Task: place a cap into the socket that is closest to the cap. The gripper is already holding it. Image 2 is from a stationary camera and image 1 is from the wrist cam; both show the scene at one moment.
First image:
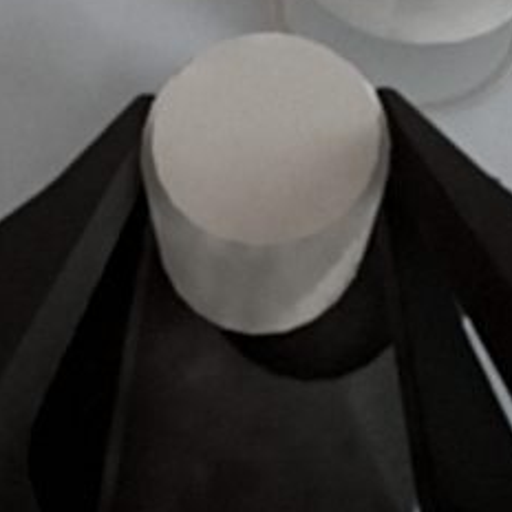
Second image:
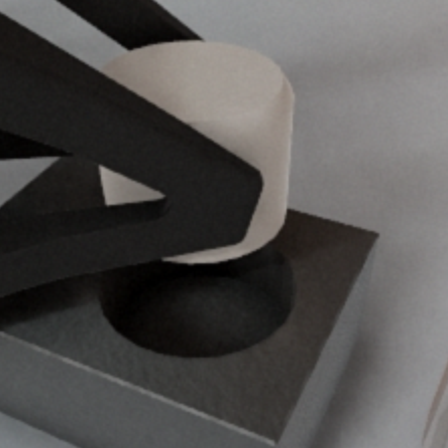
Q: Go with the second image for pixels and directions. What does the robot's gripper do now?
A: Shift the cap 9 mm toward the viewer. Then slide it straight in.
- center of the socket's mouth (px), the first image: x=309, y=249
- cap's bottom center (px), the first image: x=262, y=214
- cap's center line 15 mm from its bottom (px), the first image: x=264, y=174
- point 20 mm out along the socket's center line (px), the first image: x=318, y=203
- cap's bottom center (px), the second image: x=197, y=207
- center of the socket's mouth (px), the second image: x=197, y=283
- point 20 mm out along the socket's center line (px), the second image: x=190, y=211
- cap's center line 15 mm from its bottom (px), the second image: x=192, y=145
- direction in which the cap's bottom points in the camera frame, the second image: [0.01, 0.72, 0.70]
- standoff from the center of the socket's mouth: 14 mm
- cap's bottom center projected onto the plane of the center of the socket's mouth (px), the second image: x=201, y=255
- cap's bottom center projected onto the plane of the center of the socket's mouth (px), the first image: x=260, y=245
